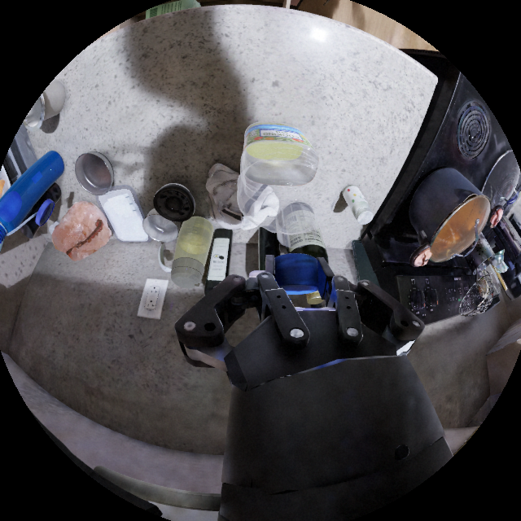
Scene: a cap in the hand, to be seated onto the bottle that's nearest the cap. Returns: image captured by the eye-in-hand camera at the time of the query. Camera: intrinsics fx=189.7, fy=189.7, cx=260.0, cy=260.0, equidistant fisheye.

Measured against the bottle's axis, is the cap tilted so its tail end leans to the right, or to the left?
left
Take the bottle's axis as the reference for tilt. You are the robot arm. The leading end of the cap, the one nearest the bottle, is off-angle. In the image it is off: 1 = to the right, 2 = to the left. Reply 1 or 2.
1
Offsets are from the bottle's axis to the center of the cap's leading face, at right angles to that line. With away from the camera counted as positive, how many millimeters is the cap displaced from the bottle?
15.6 mm
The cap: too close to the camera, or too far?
Too far
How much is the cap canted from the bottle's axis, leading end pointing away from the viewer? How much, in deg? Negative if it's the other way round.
-14
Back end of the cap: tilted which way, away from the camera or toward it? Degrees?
Away from the camera, 14°
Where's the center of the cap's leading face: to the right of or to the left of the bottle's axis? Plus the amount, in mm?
6.6 mm left
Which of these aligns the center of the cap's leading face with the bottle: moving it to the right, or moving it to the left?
right
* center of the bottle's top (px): (297, 235)
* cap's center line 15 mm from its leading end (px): (294, 277)
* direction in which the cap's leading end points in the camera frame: [0.05, -0.93, 0.35]
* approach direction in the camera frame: [-0.02, -0.81, 0.58]
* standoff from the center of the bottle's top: 17.1 mm
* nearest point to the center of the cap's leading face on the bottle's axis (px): (300, 250)
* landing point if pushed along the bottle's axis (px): (292, 247)
